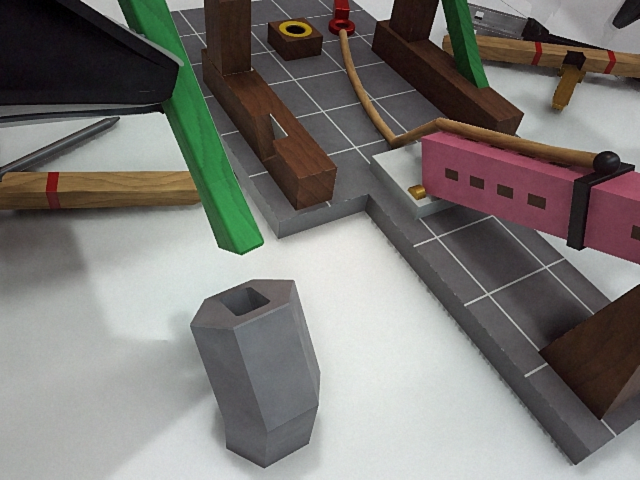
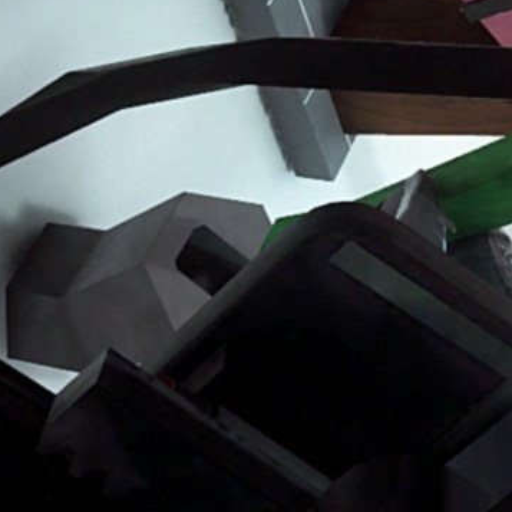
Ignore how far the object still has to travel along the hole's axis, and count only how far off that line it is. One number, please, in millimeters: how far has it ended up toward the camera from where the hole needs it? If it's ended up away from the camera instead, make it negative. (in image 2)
-5 mm
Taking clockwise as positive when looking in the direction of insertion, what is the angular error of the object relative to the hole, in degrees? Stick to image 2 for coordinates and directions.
-3°
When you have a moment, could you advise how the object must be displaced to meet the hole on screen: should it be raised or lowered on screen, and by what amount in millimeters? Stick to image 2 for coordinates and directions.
Raised, 3 mm
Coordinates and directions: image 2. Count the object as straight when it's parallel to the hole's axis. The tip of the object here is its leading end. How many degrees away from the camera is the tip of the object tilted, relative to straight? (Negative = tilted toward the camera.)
5°
